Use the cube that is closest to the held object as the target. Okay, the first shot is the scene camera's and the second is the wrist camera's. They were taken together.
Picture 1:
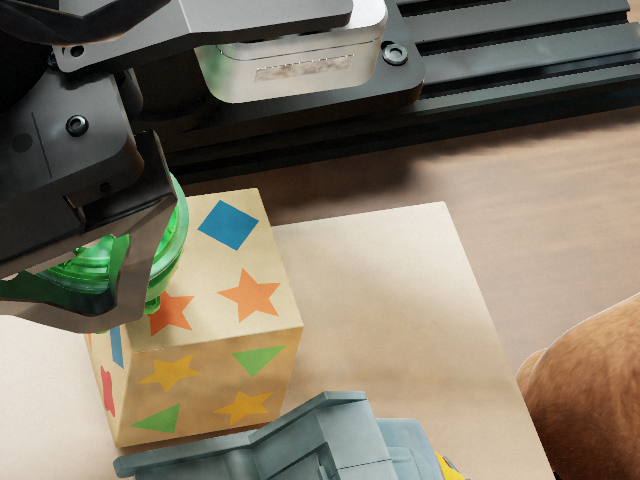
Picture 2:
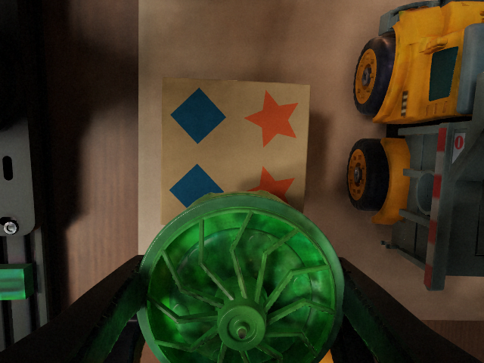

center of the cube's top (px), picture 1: (197, 266)
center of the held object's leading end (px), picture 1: (86, 260)
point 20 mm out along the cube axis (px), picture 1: (205, 223)
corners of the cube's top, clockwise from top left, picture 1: (89, 208), (258, 184), (306, 325), (132, 352)
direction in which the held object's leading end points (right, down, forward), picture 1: [-0.14, 0.61, 0.78]
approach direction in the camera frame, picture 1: [-0.16, 0.59, 0.79]
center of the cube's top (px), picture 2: (234, 155)
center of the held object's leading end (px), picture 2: (240, 267)
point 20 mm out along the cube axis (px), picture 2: (235, 157)
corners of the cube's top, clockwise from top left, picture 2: (160, 75), (312, 82), (304, 230), (158, 226)
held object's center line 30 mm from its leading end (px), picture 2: (241, 318)
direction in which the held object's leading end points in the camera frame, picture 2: [-0.02, -0.12, 0.99]
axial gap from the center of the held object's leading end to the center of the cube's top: 14 mm
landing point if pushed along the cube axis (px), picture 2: (238, 252)
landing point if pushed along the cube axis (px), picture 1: (82, 291)
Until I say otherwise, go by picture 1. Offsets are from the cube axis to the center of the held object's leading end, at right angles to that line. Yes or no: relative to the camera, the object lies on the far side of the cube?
No
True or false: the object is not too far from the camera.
True
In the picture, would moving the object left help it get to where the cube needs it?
No
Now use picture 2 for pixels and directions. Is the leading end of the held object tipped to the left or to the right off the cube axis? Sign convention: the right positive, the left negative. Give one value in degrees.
1
